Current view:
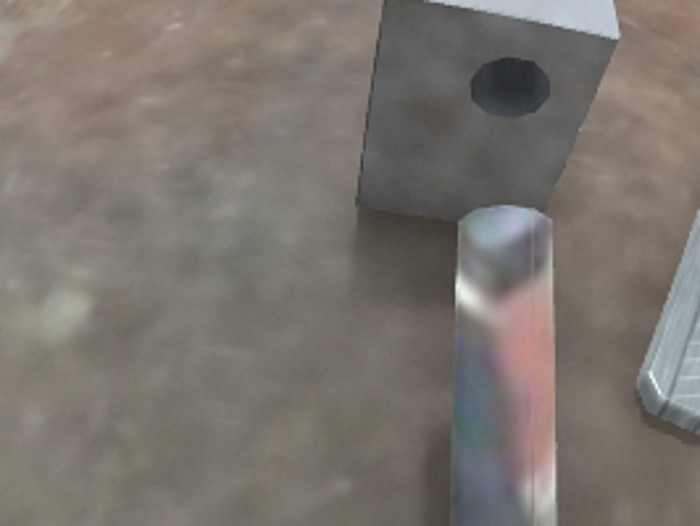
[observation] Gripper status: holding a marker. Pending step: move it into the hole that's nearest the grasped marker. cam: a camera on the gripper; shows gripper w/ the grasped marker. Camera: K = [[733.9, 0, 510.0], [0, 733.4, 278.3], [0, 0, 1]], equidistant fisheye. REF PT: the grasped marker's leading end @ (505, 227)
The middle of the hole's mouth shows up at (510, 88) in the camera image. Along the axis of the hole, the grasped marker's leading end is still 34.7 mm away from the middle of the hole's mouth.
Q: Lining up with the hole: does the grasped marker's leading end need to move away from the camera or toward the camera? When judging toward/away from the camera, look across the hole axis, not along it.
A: Away

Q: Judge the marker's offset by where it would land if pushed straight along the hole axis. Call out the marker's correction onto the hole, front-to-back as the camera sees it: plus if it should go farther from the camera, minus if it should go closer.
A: +2 mm

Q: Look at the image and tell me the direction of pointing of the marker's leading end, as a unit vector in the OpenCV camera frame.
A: [0.00, -0.92, 0.39]

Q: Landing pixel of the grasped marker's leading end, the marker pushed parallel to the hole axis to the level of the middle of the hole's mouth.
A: (507, 81)

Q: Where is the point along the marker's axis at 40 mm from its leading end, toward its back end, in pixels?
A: (503, 498)

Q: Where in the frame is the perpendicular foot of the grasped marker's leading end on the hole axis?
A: (509, 234)

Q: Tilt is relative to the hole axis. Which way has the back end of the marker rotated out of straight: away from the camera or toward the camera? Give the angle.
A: Away from the camera, 13°

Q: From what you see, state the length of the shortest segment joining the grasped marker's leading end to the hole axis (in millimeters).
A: 2 mm
